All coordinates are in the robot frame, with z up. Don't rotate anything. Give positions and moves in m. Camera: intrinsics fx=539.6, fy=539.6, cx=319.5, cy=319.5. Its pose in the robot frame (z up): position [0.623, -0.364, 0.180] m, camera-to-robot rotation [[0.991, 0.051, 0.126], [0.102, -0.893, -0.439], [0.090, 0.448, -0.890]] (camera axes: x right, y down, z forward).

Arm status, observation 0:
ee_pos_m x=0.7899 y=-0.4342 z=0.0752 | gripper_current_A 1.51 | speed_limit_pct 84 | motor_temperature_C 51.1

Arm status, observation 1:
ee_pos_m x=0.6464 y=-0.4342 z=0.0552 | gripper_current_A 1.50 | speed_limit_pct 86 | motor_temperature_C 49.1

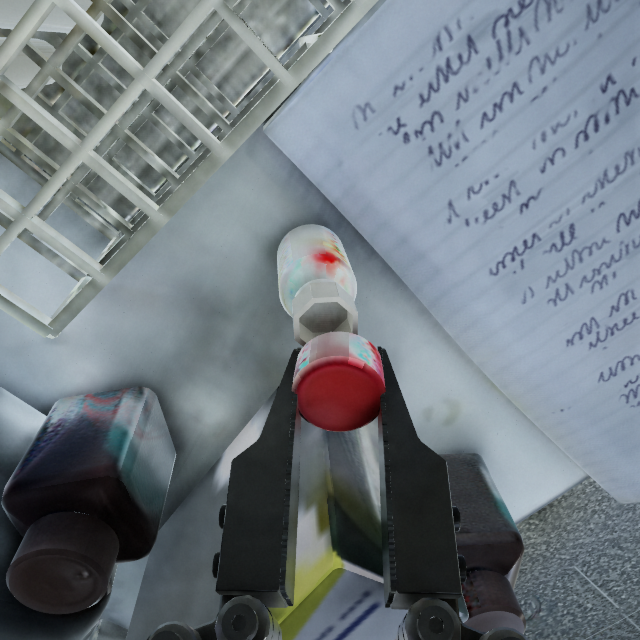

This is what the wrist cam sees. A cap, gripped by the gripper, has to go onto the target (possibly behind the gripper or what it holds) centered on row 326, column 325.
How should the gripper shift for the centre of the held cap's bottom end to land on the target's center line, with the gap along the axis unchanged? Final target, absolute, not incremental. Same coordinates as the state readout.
x=0.6422 y=-0.4245 z=0.0552

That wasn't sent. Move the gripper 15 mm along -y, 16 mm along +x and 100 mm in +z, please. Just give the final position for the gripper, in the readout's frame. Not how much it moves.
x=0.6624 y=-0.4492 z=0.1552

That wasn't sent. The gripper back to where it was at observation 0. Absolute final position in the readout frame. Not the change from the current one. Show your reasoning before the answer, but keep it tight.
Now at x=0.6464 y=-0.4342 z=0.0552
Move by x=0.1435 y=0.0000 z=0.0200
x: 0.6464 + 0.1435 = 0.7899
y: -0.4342 + 0.0000 = -0.4342
z: 0.0552 + 0.0200 = 0.0752
=> x=0.7899 y=-0.4342 z=0.0752
